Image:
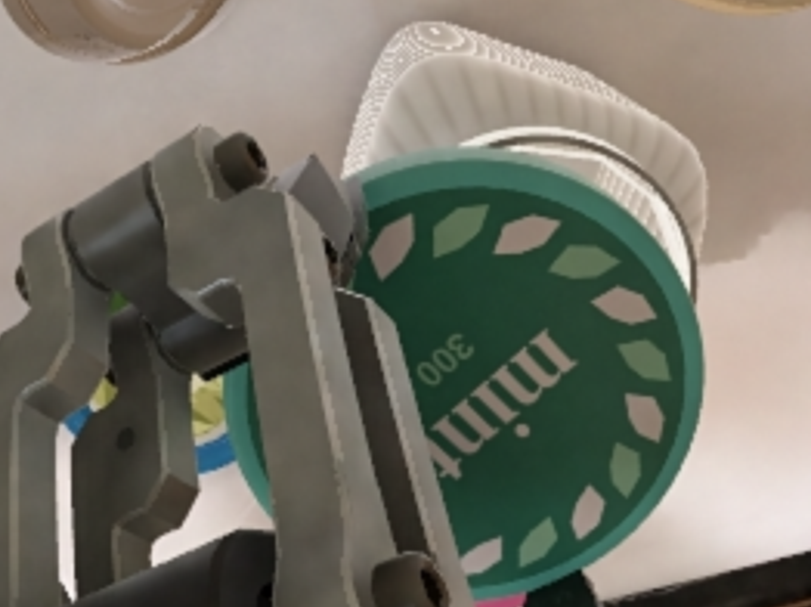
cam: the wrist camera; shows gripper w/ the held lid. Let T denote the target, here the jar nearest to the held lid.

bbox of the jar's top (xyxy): [370, 135, 699, 445]
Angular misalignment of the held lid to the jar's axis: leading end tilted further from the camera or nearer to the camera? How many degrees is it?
further, 1°
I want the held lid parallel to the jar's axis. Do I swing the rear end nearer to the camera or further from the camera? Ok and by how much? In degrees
further, 1°
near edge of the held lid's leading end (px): (393, 157)
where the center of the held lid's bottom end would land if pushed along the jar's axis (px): (446, 274)
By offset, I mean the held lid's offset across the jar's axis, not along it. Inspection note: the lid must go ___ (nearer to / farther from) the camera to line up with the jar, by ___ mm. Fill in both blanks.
Farther from, 14.0 mm
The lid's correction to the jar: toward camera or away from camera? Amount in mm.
Away from camera, 14.0 mm.
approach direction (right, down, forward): [-0.08, -0.30, 0.95]
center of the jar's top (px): (538, 300)
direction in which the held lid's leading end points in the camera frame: [-0.10, -0.27, 0.96]
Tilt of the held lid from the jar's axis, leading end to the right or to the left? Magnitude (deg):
left, 2°
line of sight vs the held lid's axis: 24°
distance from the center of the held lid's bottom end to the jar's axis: 24.7 mm
